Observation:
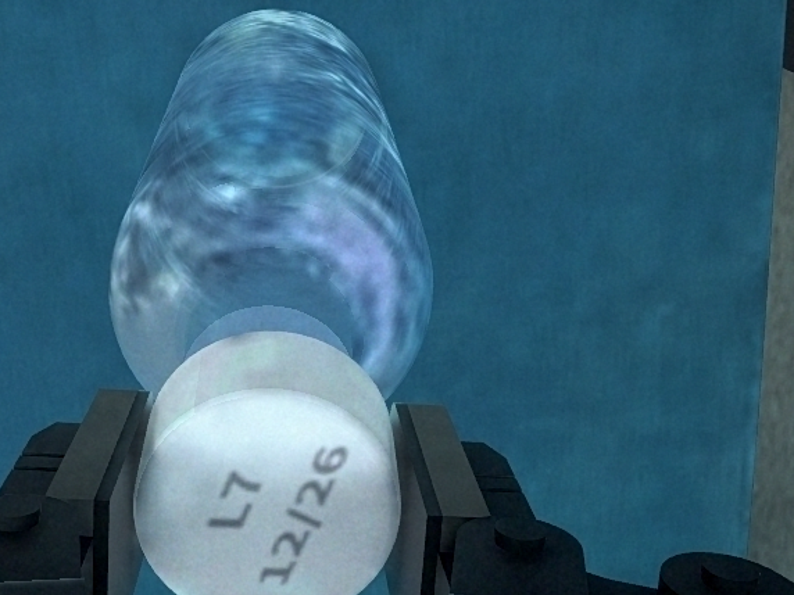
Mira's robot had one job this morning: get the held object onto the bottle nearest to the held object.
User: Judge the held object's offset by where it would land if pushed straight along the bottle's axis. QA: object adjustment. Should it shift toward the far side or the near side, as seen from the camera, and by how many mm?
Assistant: Far side, 2 mm
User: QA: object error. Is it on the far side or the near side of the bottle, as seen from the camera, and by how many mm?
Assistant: Near side, 2 mm
